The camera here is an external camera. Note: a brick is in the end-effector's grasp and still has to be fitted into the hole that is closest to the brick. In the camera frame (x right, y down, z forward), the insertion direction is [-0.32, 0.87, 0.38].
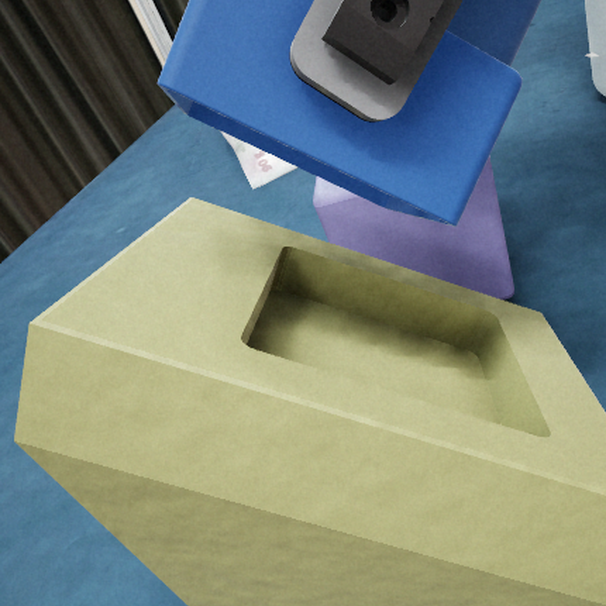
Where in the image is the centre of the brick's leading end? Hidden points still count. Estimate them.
x=301, y=162
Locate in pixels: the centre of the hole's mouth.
x=395, y=325
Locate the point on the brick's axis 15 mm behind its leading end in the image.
x=326, y=103
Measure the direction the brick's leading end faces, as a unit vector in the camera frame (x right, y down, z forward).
[-0.41, 0.90, 0.13]
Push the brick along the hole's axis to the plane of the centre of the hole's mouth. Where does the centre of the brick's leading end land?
x=270, y=267
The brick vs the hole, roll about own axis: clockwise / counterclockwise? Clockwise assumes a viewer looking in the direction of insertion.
Counterclockwise
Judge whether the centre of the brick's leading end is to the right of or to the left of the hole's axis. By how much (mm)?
Left, 34.2 mm
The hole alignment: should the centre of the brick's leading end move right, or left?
Right
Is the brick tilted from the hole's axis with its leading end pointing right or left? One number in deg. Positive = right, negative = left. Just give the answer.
-5
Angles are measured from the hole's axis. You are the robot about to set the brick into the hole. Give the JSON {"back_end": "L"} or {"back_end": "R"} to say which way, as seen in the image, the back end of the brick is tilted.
{"back_end": "R"}
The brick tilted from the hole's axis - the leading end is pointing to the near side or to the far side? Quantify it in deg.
Near side, 15°
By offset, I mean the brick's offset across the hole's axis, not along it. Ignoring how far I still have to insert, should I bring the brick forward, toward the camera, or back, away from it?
I should bring it forward.
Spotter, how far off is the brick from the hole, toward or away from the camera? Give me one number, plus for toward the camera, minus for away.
-9.8 mm
